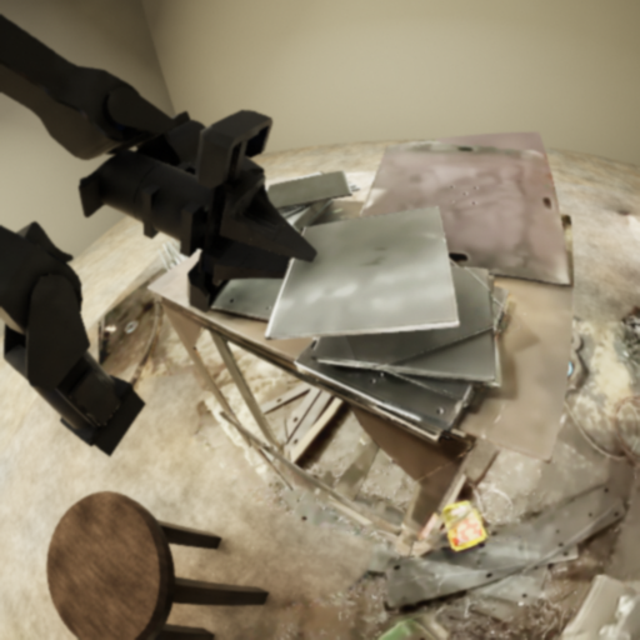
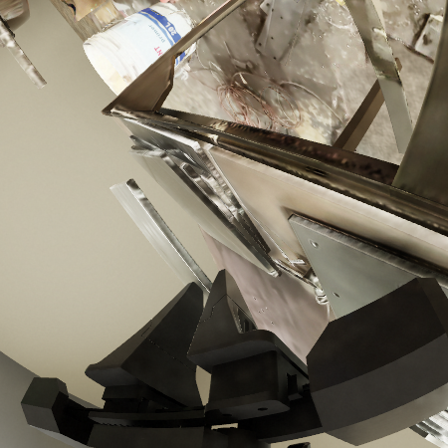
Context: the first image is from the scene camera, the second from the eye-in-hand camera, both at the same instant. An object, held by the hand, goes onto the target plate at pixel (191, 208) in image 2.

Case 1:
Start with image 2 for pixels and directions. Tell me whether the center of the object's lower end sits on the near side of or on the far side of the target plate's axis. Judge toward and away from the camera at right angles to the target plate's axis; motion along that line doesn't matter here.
near side

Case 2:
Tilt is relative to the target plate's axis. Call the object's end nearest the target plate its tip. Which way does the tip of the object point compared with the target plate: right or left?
Right

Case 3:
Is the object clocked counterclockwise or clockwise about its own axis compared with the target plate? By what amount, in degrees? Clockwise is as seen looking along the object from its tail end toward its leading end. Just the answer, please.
counterclockwise, 8 degrees

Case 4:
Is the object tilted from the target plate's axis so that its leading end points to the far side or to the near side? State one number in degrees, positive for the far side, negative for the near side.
8

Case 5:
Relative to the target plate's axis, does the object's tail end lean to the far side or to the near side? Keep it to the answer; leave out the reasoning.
near side
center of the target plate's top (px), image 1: [413, 307]
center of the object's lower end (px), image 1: [363, 266]
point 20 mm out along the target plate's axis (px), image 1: [412, 286]
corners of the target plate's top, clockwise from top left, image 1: [356, 261], [488, 267], [496, 379], [310, 358]
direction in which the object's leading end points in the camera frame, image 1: [0.32, 0.63, 0.71]
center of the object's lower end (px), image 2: [173, 254]
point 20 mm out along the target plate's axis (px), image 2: [174, 225]
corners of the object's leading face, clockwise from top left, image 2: [112, 185], [132, 177], [264, 345], [193, 288]
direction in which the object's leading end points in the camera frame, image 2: [0.76, -0.57, 0.32]
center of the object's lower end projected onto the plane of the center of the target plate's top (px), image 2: [208, 216]
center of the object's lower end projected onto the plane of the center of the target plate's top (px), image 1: [369, 304]
